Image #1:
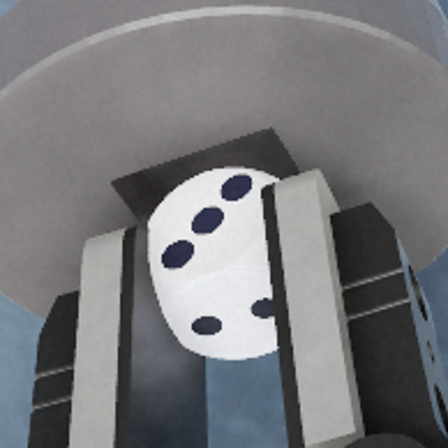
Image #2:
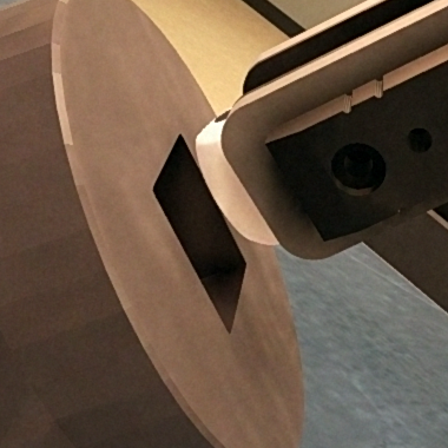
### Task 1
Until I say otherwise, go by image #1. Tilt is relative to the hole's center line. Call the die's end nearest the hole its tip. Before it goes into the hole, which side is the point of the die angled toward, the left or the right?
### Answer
It's angled toward the right.
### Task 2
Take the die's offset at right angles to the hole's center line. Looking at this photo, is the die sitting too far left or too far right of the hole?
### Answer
It's sitting too far right.
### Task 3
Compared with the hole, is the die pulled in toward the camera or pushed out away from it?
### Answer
Pulled in
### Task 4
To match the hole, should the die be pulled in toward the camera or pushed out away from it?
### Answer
Pushed out
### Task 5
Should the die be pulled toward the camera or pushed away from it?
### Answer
pushed
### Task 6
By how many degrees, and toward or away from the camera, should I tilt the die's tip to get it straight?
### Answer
6.2 degrees, toward the camera.
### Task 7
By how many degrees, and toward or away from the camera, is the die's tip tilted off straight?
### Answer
6.2 degrees, away from the camera.
